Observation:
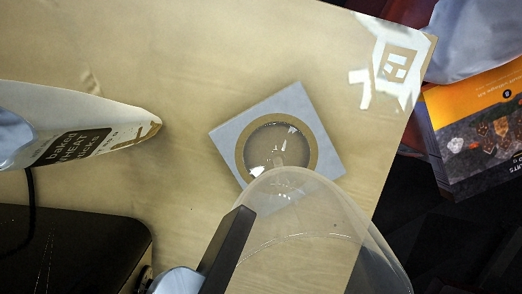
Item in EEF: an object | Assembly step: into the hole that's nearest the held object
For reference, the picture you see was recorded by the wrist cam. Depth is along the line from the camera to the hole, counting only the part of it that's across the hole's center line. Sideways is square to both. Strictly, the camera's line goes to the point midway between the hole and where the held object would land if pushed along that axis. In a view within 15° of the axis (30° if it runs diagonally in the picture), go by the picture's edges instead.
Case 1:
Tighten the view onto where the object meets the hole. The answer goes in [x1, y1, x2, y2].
[150, 34, 410, 294]
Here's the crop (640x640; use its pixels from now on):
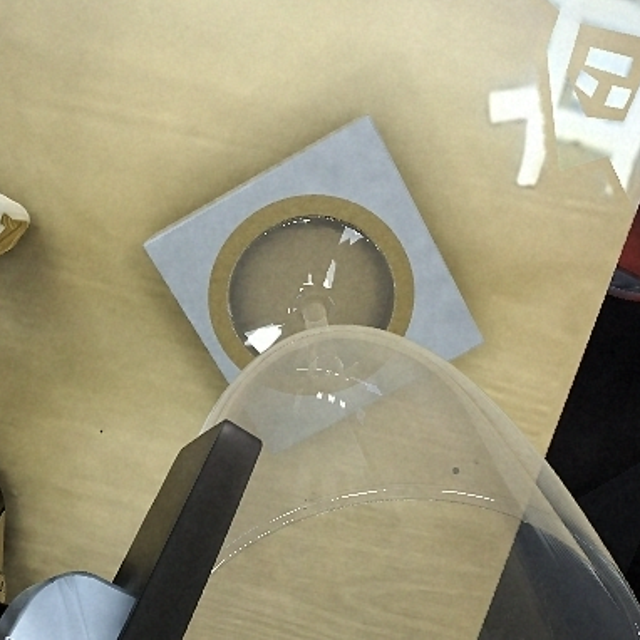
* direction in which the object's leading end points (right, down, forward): [0.00, -0.27, 0.96]
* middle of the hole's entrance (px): (312, 298)
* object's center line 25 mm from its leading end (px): (315, 316)
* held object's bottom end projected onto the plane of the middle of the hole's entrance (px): (310, 296)

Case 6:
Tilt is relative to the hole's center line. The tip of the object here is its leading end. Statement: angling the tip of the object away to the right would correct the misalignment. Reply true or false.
false

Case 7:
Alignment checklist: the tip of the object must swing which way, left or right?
left
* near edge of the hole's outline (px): (279, 222)

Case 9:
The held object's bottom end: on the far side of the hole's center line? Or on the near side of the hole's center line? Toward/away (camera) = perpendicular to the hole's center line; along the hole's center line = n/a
near side
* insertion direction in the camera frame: [-0.04, -0.21, 0.98]

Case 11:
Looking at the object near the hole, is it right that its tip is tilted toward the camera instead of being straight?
Yes

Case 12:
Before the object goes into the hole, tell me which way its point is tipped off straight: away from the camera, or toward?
Toward
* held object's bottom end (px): (311, 299)
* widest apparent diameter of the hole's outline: 167 px
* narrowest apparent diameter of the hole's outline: 160 px

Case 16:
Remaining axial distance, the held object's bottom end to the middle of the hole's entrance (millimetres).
Hard to tell from this far: probably 0 to 21 mm. A closer look would settle it.
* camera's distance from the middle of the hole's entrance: 29.7 cm
